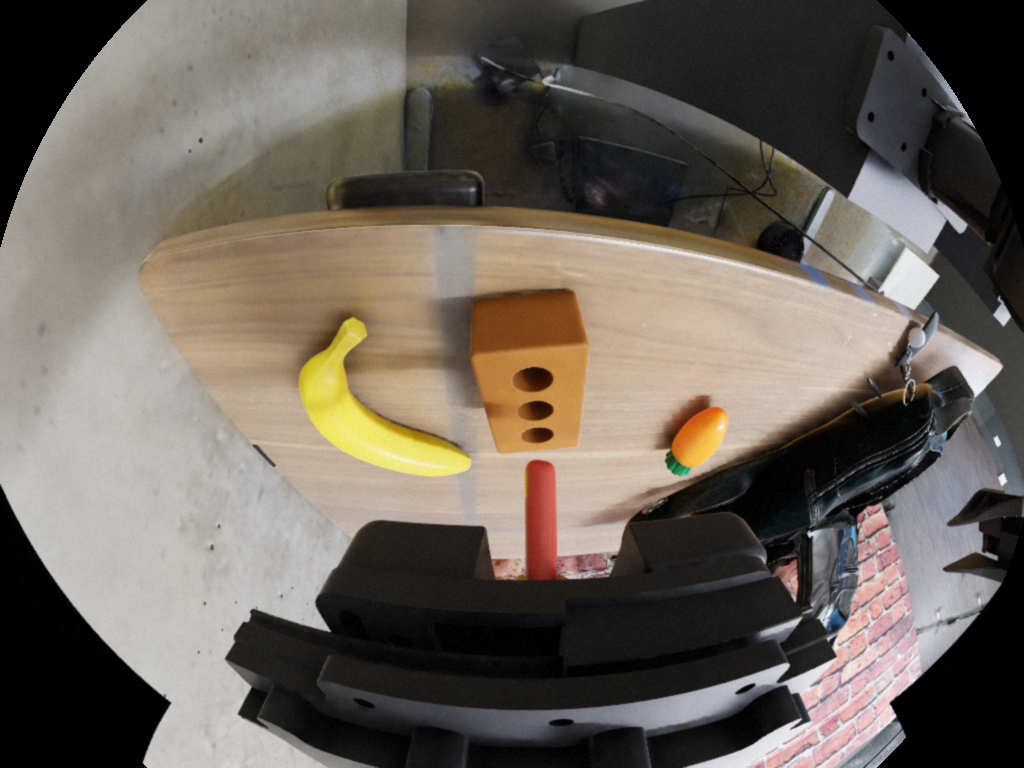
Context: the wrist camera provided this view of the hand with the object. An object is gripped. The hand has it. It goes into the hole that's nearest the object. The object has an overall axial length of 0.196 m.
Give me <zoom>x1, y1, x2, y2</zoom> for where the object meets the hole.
<zoom>410, 310, 700, 600</zoom>
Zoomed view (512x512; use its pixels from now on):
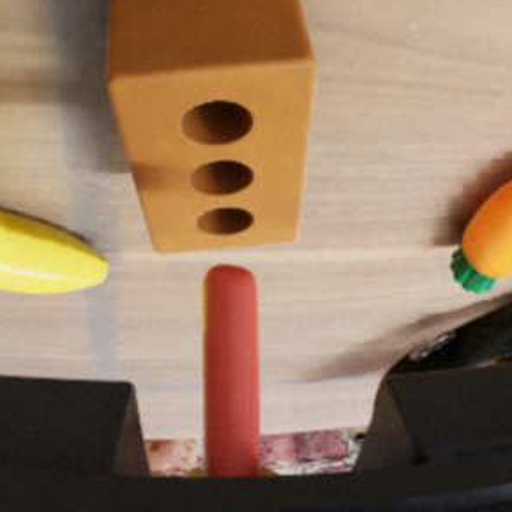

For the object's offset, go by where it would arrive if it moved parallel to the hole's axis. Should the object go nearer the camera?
No

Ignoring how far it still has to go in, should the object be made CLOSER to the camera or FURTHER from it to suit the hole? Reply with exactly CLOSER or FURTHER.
FURTHER

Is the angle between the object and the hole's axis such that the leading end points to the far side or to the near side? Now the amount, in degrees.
1 degree to the far side

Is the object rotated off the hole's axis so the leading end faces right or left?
right

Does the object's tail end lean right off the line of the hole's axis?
no

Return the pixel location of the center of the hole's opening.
[220, 178]

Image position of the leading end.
[229, 269]

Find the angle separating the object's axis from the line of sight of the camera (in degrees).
64

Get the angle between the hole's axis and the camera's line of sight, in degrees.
57

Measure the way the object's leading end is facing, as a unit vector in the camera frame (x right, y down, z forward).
[0.09, -0.78, 0.62]

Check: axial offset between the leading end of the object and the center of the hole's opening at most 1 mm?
no

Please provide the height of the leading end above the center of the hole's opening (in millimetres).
33

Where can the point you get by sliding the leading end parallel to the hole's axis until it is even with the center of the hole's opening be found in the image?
[219, 171]
